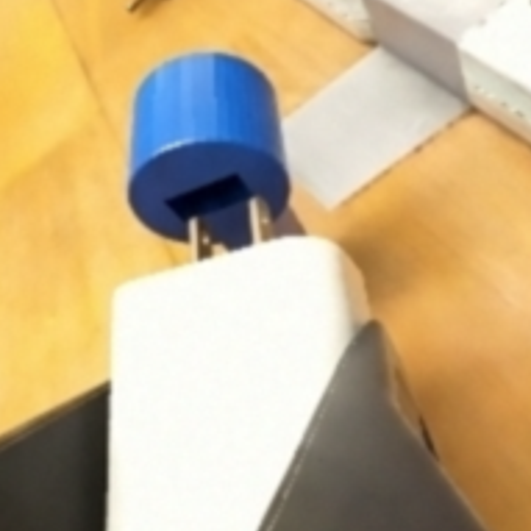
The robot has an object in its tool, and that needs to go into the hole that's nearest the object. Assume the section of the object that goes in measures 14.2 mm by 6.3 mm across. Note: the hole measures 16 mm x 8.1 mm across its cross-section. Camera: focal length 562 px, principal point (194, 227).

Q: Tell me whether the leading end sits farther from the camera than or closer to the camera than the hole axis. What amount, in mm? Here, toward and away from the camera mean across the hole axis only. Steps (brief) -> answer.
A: Leading end at (229, 210), hole at (208, 198)
Gap along the axis ≈ 3.3 mm
Pushed straight in, it lands at (228, 196)
Its miss has a component of 1.0 px closer to the camera
Scale that way ≈ 3.28 px/mm
Offset = 1.0 / 3.28 = 0.3 mm
So: Closer, 0.3 mm
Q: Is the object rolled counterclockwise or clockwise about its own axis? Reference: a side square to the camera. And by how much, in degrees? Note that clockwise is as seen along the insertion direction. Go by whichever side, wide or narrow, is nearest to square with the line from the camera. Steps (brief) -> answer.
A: Across its leading end, its midline runs from (197, 220) to (262, 199)
Square to the camera, that would run from (192, 213) to (266, 207)
So it's rolled about 25° counterclockwise
So: Counterclockwise, 25°
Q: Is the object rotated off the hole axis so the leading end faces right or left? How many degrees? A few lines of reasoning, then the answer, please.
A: Leading end at (229, 210)
50 mm back along its center line: (252, 499)
If it were straight, that would be at (248, 492)
The difference has a component of 5.5 px right
At about 6.97 px/mm, that's 5.5 / 6.97 = 0.8 mm
Its tail end leans asin(0.8 / 50) = 1° that way, so its leading end points left
So: Left, 1°
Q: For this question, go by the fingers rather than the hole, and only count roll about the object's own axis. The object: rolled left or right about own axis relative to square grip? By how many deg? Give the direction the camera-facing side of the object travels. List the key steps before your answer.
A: Across its leading end, its midline runs from (197, 220) to (262, 199)
Square in the fingers, that would run from (196, 220) to (263, 199)
So it's rolled about 1° left
So: Left, 1°
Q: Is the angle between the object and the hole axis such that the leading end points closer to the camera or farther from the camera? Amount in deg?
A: Closer, 9°
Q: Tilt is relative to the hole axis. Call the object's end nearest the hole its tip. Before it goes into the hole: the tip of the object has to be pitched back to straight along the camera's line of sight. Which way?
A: Away from the lens
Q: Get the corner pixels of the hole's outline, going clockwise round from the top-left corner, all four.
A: (163, 200), (236, 172), (254, 197), (184, 222)
